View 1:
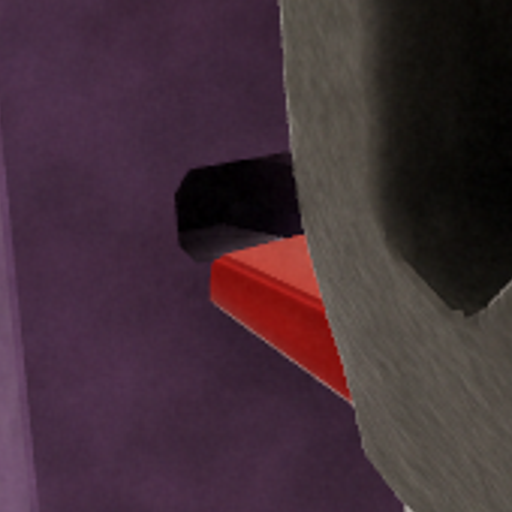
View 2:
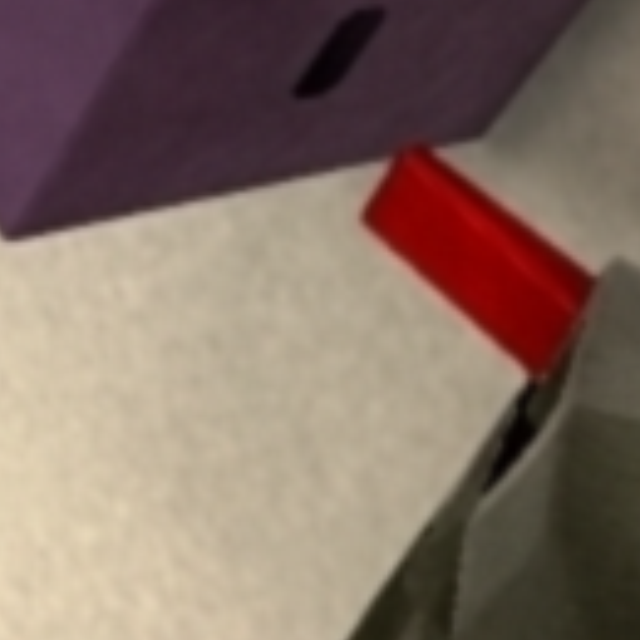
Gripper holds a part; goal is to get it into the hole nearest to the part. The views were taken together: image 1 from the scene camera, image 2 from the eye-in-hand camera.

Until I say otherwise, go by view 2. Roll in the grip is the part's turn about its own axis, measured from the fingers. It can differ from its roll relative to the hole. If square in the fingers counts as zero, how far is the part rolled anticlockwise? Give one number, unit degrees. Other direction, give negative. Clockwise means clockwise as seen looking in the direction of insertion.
+4

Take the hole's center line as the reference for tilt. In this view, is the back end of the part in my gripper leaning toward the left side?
No

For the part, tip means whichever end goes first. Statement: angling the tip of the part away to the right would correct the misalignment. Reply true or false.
true

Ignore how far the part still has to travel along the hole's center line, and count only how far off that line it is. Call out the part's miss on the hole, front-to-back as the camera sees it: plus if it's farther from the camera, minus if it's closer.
+5.5 mm

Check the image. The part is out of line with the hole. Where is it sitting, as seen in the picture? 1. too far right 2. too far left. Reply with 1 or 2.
2

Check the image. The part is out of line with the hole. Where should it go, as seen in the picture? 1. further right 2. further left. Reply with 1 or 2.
1

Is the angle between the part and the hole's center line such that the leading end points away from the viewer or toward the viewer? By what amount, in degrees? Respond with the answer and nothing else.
toward, 9 degrees
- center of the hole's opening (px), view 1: (246, 206)
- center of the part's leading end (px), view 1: (261, 263)
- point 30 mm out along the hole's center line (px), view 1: (495, 260)
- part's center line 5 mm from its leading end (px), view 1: (304, 287)
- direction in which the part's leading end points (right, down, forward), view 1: [-0.47, -0.24, 0.85]
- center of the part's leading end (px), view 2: (384, 178)
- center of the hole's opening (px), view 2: (339, 53)
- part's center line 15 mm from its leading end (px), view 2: (489, 265)
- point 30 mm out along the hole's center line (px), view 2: (510, 258)
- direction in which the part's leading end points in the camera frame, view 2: [-0.77, -0.64, 0.03]
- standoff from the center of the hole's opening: 12.2 mm
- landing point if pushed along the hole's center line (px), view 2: (317, 98)
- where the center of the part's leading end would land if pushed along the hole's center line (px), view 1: (175, 241)

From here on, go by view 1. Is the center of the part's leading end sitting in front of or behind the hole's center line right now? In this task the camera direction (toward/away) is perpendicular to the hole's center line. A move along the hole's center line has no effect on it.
in front

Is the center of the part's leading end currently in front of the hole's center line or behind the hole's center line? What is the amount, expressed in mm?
in front, 6.1 mm
